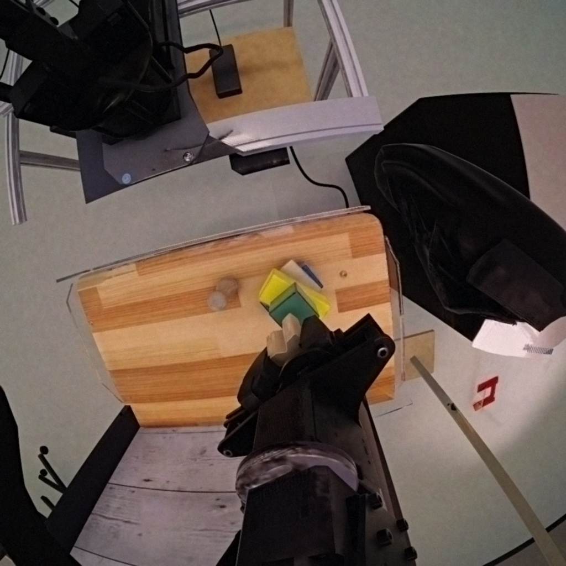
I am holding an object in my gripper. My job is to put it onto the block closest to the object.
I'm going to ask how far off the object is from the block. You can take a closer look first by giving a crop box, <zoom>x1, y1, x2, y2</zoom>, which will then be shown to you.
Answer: <zoom>220, 270, 330, 380</zoom>
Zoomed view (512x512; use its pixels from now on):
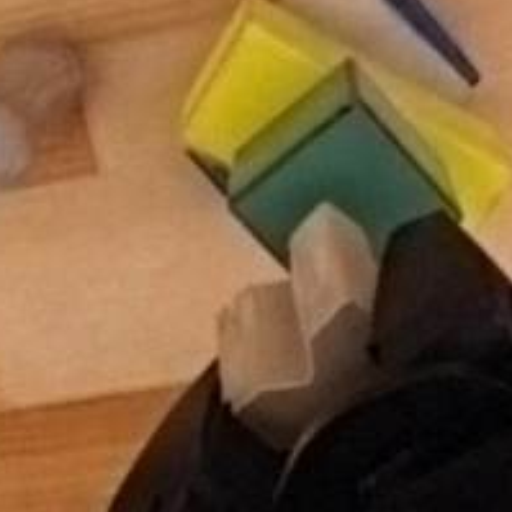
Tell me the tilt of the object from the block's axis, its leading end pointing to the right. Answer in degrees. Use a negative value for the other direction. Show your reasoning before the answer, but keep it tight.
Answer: Leading end at (331, 304)
20 mm back along its center line: (350, 388)
If it were straight, that would be at (336, 368)
The difference has a component of 12.9 px to the right
At about 7.76 px/mm, that's 12.9 / 7.76 = 1.7 mm
Its back end leans asin(1.7 / 20) = 5° that way, so its leading end points to the left
=> -5
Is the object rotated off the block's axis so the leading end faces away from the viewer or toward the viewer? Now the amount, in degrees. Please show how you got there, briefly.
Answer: Leading end at (331, 304)
20 mm back along its center line: (350, 388)
If it were straight, that would be at (336, 368)
The difference has a component of 21.6 px away from the viewer
At about 6.81 px/mm, that's 21.6 / 6.81 = 3.2 mm
Its back end leans asin(3.2 / 20) = 9° that way, so its leading end points toward the viewer
=> 9 deg toward
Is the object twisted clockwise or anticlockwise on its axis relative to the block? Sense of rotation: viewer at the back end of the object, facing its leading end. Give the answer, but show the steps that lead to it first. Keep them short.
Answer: Across its leading end, its midline runs from (275, 361) to (390, 245)
Matched to the block, that would run from (266, 354) to (398, 253)
So it's rolled about 9° anticlockwise
=> anticlockwise
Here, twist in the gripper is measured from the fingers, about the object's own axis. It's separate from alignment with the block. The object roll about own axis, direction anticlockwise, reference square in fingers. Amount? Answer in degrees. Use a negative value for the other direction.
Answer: 9
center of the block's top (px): (346, 214)
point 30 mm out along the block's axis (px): (354, 285)
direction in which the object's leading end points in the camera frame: [-0.10, -0.38, 0.92]
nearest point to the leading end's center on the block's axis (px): (356, 304)
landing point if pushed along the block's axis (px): (325, 214)
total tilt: 10 deg
